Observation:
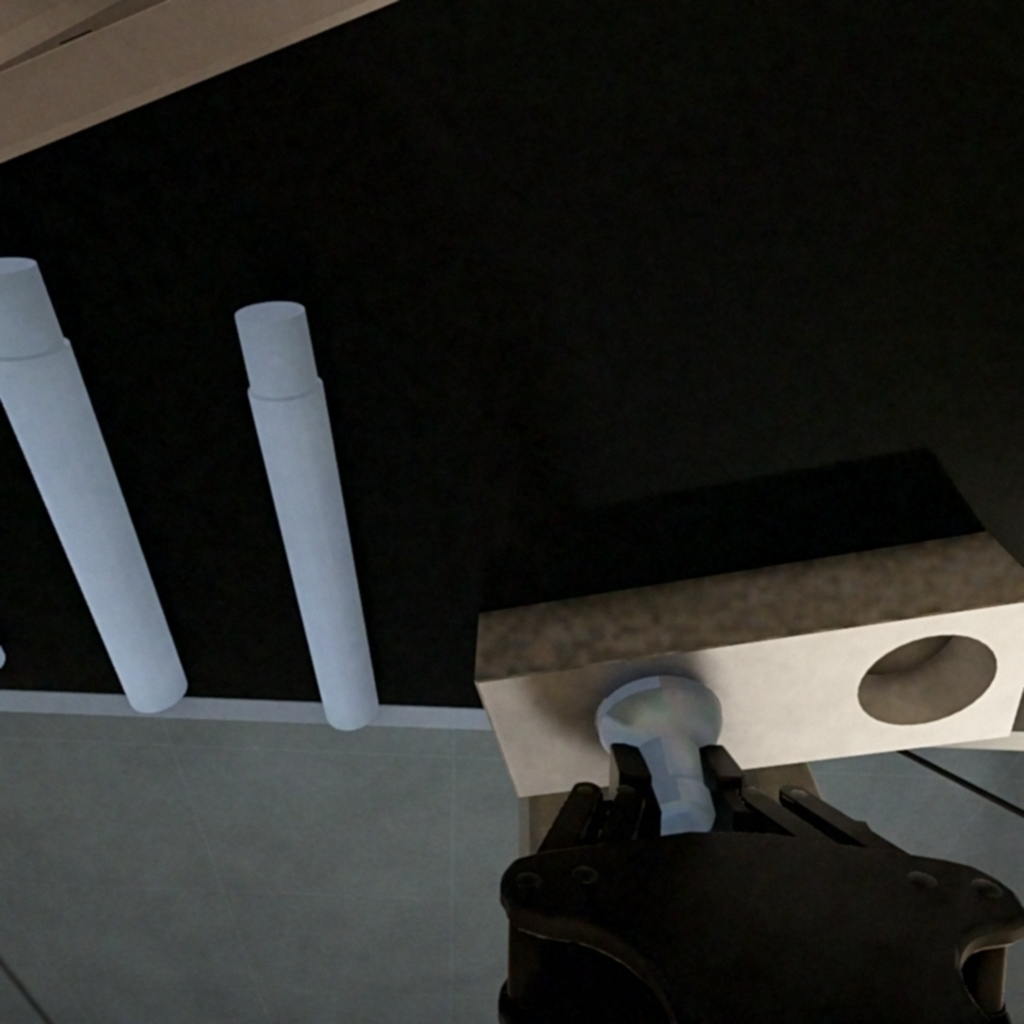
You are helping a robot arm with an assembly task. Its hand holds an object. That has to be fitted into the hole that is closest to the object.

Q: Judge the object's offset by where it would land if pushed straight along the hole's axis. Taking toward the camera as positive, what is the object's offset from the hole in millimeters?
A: 4 mm
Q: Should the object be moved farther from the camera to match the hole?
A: Yes
